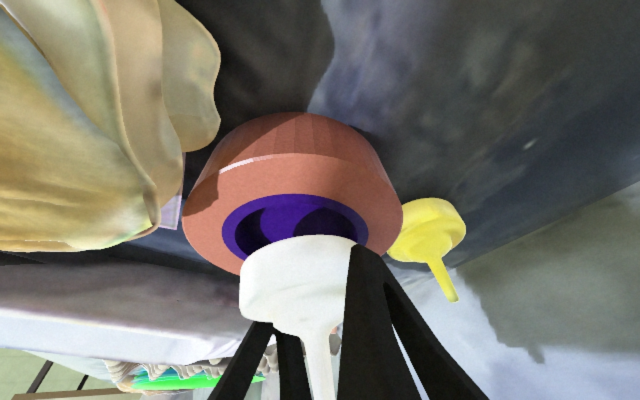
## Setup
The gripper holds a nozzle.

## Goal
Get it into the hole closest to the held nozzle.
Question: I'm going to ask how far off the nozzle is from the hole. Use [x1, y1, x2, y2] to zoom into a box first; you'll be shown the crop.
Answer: [130, 50, 480, 400]
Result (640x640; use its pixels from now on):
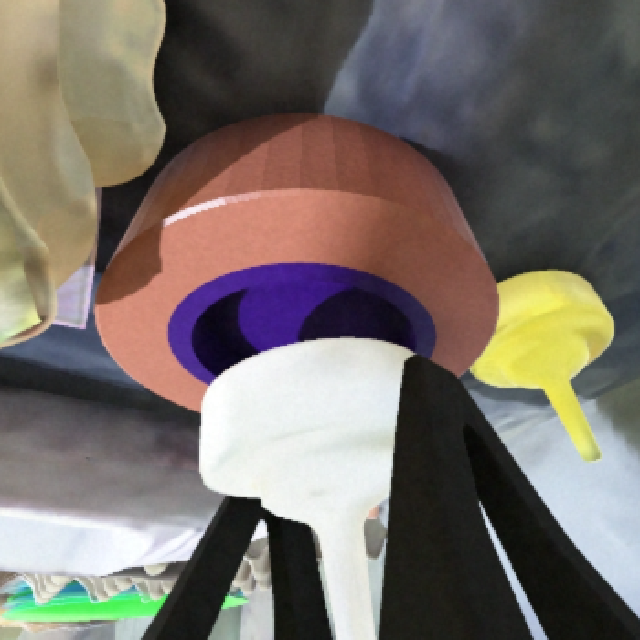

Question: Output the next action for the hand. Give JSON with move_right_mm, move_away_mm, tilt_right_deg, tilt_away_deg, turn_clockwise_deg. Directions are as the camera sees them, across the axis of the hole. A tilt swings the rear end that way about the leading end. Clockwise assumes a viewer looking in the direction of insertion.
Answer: {"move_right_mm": -3.2, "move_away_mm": -4.0, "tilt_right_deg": -7, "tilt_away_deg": -3, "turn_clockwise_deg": 0}
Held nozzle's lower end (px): (321, 393)
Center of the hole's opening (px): (308, 352)
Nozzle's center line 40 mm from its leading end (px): (351, 600)
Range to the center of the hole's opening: 9.9 cm
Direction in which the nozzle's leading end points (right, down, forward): [-0.18, -0.75, 0.63]
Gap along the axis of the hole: 10 mm
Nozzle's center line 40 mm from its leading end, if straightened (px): (326, 604)
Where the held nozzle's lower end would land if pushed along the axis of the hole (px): (320, 360)
